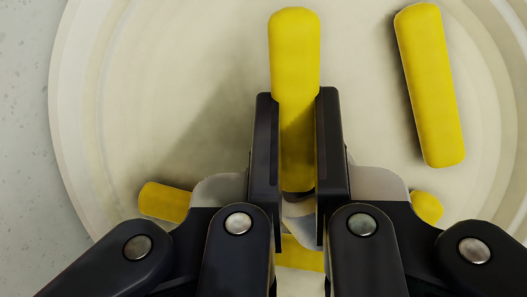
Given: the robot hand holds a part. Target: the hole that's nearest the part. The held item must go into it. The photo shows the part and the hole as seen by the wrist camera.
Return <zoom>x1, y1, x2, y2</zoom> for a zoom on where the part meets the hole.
<zoom>130, 40, 360, 270</zoom>
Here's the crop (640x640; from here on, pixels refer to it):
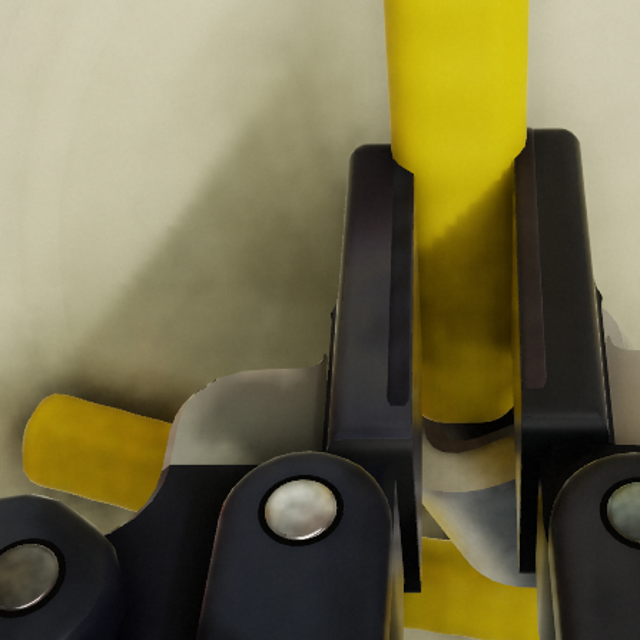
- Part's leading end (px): (462, 407)
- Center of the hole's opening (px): (501, 388)
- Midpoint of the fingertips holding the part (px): (459, 217)
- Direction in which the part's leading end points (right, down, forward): [0.06, 0.80, 0.60]
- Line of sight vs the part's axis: 48°
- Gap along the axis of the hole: 1.7 mm
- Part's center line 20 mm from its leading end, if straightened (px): (370, 277)
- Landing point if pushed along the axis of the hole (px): (470, 417)
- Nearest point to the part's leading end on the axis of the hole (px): (494, 377)
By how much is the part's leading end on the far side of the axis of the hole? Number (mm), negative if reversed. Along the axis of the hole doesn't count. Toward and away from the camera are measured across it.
-1.2
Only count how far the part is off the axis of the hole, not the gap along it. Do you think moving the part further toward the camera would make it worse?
Yes
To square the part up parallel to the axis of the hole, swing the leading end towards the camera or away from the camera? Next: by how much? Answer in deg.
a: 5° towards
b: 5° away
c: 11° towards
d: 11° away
c
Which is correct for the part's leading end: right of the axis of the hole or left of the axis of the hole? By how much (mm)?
4.7 mm left
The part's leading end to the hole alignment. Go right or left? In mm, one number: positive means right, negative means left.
+4.7
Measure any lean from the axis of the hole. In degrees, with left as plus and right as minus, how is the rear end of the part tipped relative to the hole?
-25°
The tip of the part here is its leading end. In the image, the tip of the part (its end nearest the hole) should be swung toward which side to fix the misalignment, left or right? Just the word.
right
